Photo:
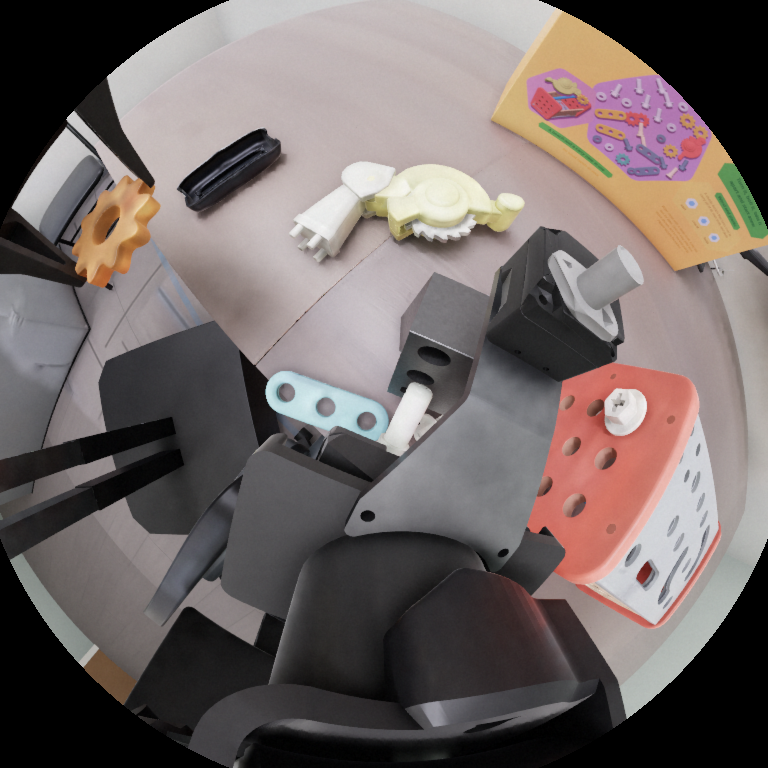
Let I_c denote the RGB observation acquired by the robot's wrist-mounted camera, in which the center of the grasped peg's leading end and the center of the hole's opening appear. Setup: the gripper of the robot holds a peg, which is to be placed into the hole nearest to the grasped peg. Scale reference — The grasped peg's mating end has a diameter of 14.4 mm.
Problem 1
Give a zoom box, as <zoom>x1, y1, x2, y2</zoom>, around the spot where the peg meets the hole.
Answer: <zoom>340, 330, 490, 480</zoom>
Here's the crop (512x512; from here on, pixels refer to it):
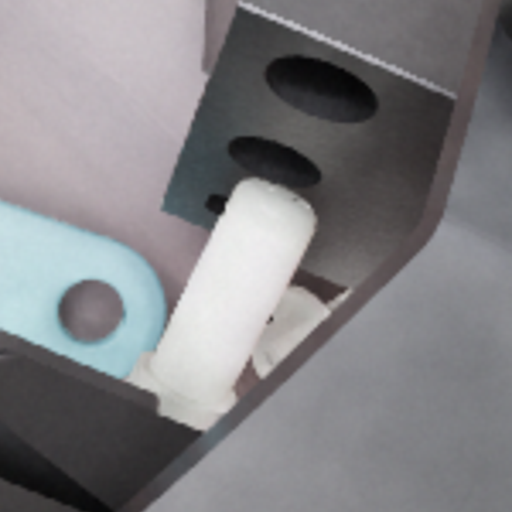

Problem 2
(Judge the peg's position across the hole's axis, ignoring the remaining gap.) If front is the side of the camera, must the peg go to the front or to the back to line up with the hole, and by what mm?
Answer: To the front, 3.4 mm.

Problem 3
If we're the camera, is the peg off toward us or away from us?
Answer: away from us

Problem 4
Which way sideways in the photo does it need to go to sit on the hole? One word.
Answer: left

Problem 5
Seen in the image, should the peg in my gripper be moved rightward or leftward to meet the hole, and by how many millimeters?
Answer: Leftward, 3.0 mm

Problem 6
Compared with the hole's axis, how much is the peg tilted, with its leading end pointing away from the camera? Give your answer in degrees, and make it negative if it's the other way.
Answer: -32.8

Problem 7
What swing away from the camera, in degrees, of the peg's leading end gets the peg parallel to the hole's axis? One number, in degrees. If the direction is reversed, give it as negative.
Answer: 32.8

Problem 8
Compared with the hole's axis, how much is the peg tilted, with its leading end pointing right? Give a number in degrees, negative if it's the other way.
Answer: 5.4

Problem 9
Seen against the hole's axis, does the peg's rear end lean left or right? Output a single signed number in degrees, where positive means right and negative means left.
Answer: -5.4
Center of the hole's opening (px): (274, 162)
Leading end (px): (282, 194)
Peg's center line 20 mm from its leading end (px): (228, 301)
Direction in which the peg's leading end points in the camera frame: [0.41, -0.88, -0.24]
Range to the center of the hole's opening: 15.3 cm
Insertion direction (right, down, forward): [0.37, -0.87, 0.33]
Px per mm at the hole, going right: 6.4
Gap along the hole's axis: 0.0031 m
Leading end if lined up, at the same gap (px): (267, 179)
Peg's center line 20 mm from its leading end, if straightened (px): (238, 308)
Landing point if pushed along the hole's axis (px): (288, 177)
